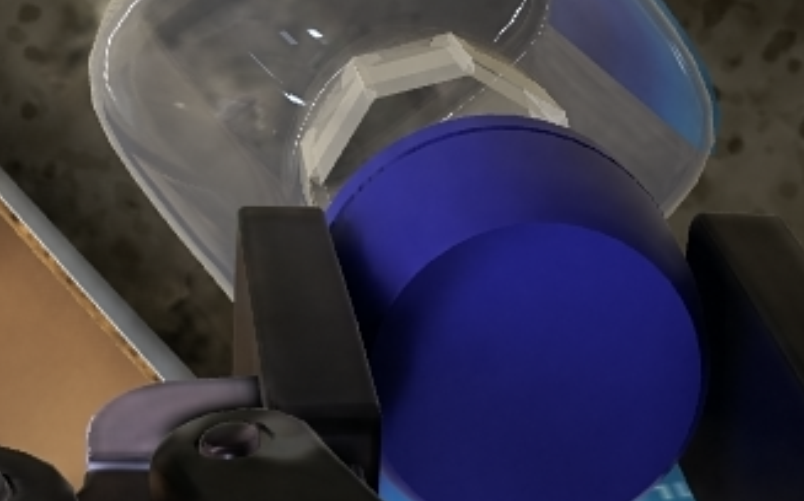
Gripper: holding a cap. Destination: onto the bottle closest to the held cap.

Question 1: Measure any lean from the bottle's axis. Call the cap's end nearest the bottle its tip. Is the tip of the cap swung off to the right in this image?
No.
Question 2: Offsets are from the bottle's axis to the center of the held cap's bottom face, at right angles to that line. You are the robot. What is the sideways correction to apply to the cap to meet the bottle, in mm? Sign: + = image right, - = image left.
-1 mm
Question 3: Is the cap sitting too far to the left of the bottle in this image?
No
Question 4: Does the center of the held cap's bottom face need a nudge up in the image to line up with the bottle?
Yes
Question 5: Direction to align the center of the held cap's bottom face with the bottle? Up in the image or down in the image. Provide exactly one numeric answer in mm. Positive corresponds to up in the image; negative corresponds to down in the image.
+4
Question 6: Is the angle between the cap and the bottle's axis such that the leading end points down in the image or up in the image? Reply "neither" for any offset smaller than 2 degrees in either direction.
Up
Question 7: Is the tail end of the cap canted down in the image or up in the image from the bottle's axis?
Down
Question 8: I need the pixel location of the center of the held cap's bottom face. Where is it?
[486, 290]
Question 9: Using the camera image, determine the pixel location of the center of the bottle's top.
[450, 198]
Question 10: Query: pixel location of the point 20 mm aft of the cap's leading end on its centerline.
[530, 374]
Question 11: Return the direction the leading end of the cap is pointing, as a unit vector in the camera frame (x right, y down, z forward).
[0.00, -0.22, 0.98]
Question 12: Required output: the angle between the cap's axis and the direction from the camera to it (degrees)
21 degrees
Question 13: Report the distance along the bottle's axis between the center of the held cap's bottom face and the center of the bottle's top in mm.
Can't tell exactly from nearly end-on: about 11 to 31 mm. A side view would help.
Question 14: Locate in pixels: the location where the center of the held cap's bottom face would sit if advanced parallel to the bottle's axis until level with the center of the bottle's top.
[463, 244]
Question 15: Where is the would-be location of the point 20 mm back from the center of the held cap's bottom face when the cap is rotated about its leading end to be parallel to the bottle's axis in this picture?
[521, 360]
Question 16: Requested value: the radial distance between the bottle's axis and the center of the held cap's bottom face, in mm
5 mm
